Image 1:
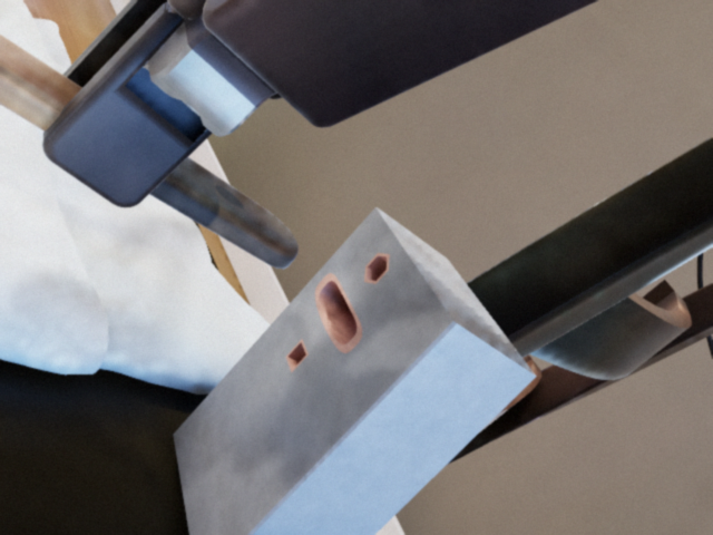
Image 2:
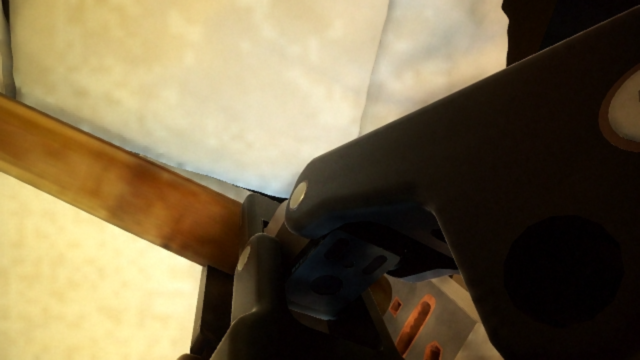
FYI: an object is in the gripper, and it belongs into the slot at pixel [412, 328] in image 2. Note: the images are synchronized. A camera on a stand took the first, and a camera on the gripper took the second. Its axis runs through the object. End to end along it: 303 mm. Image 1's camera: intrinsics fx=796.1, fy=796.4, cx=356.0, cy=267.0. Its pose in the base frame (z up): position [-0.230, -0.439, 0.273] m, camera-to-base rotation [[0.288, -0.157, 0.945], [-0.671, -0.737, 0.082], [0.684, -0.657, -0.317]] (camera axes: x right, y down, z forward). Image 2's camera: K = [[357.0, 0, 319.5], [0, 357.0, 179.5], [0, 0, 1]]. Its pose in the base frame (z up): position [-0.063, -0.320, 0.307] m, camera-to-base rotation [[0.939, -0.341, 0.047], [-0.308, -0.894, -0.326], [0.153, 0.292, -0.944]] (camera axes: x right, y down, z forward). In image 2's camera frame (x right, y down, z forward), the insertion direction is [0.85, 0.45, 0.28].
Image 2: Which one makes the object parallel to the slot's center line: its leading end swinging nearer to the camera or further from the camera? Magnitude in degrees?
0 degrees
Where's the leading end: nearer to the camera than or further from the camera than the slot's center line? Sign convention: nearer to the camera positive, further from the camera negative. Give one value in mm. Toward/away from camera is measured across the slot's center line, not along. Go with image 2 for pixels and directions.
7.0
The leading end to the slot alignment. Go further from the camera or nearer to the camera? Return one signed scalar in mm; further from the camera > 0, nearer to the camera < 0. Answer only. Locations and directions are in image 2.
7.0
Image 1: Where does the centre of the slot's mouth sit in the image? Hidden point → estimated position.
[336, 312]
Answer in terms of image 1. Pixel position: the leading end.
[287, 250]
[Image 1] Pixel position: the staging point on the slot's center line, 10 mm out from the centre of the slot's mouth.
[307, 295]
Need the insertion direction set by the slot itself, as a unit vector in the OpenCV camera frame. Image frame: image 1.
[0.70, 0.46, 0.55]
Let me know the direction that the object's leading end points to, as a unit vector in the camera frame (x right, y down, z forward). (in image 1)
[0.70, 0.45, 0.55]
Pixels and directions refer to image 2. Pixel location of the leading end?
[382, 308]
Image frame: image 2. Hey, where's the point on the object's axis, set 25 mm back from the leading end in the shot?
[323, 281]
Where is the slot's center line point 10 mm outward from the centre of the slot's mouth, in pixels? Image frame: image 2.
[391, 319]
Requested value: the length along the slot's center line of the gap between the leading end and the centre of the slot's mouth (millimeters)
20.2
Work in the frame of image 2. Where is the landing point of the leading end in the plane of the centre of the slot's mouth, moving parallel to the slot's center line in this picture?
[425, 327]
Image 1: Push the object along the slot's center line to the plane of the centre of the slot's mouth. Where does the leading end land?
[346, 286]
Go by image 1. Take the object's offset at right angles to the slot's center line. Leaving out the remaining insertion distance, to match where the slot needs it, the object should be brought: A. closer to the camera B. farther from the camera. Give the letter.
A
